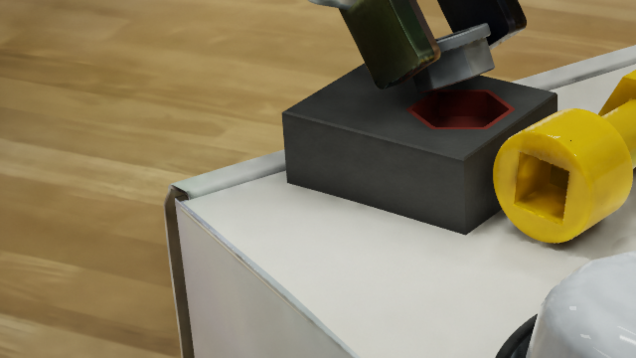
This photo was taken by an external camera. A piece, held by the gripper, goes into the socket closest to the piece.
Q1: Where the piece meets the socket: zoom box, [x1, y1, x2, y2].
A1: [340, 0, 520, 180]
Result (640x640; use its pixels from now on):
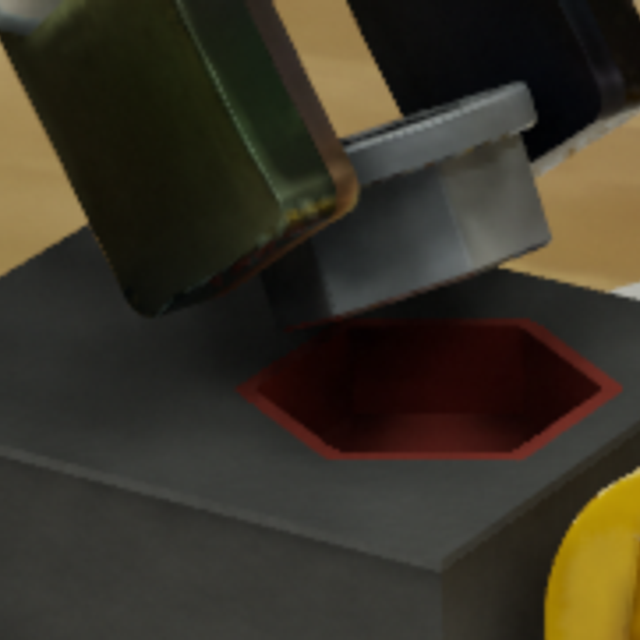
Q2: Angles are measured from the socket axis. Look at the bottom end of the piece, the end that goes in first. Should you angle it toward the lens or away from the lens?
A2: away
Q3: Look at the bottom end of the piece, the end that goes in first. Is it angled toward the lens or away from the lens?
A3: toward
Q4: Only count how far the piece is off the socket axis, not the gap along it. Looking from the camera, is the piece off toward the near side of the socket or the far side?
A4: Far side
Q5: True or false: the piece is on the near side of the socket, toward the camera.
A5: False
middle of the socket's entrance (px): (428, 388)
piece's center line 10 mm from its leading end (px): (372, 158)
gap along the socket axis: 6.3 mm
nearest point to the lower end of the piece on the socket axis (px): (425, 308)
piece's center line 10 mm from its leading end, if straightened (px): (412, 162)
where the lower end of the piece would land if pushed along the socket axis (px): (418, 368)
